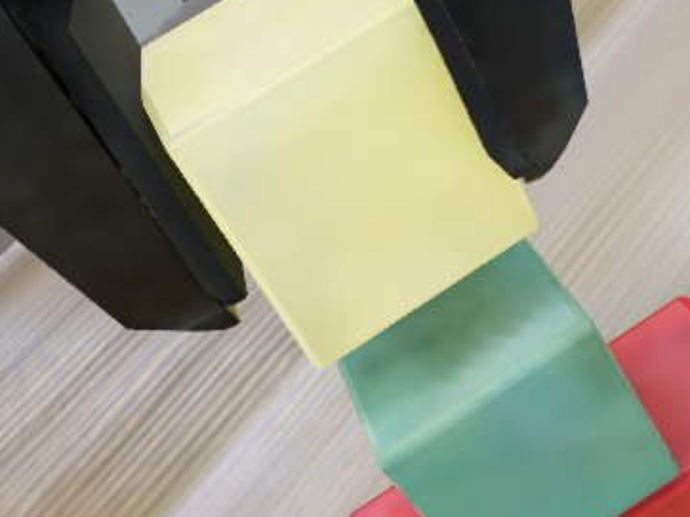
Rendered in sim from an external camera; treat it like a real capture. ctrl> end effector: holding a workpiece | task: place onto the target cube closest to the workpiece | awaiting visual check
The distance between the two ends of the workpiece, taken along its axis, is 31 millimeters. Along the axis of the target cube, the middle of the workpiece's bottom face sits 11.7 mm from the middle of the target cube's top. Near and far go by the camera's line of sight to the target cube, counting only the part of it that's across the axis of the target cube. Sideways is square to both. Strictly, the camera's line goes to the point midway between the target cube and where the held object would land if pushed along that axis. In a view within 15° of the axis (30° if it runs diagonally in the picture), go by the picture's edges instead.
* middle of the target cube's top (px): (443, 322)
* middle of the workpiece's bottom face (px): (387, 245)
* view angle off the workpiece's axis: 58°
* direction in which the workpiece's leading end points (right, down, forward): [0.39, 0.75, 0.54]
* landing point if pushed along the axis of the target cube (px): (433, 309)
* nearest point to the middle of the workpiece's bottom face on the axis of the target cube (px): (397, 257)
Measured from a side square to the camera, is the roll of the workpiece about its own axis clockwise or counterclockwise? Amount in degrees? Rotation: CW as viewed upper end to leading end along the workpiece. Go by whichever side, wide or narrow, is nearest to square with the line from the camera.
counterclockwise, 5°
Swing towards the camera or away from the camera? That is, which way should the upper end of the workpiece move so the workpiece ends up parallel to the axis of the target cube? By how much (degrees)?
towards, 1°
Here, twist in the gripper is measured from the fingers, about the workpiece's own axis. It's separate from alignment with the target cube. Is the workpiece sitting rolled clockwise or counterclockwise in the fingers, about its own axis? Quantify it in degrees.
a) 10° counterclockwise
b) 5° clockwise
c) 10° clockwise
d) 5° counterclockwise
a
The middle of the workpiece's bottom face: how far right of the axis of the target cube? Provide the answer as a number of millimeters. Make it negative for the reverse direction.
-0.1
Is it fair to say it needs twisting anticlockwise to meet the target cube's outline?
No
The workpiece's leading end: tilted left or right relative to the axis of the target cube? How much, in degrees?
left, 5°
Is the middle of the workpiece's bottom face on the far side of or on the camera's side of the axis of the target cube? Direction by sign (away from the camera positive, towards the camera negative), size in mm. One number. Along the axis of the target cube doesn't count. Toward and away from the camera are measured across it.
3.4
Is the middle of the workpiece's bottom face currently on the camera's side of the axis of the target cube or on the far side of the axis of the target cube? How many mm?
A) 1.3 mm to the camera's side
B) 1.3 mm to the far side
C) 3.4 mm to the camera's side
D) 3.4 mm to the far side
D
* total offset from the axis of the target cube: 3.4 mm
